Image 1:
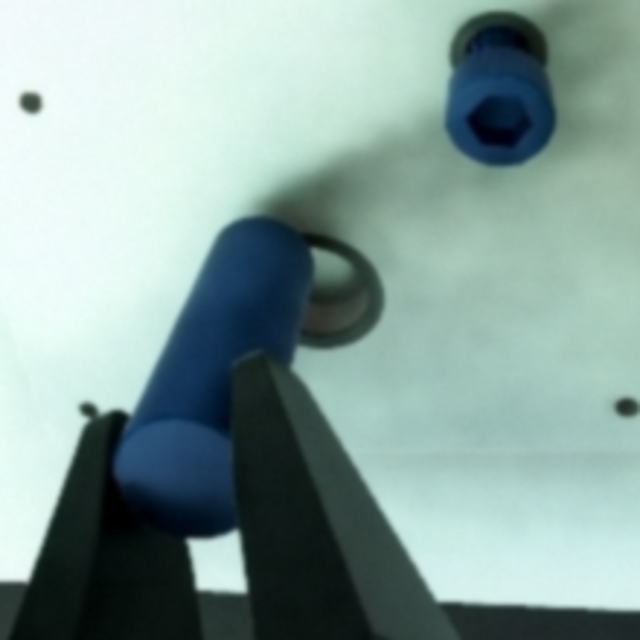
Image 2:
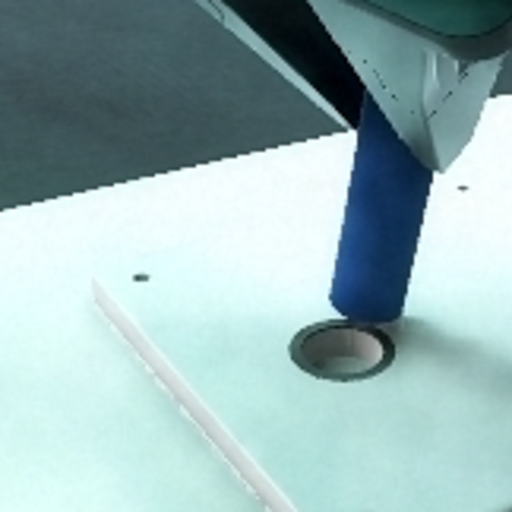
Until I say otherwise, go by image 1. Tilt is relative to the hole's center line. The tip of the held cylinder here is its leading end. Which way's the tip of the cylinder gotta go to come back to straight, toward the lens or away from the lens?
Toward
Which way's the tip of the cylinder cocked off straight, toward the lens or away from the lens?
Away
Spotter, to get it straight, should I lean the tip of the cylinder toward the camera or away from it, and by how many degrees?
Toward the camera, 8°
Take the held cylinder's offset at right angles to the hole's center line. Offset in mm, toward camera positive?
6 mm
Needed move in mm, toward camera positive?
-6 mm
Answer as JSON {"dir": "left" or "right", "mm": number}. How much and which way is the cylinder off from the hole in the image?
{"dir": "left", "mm": 9}
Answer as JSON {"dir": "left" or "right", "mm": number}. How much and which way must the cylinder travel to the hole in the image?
{"dir": "right", "mm": 9}
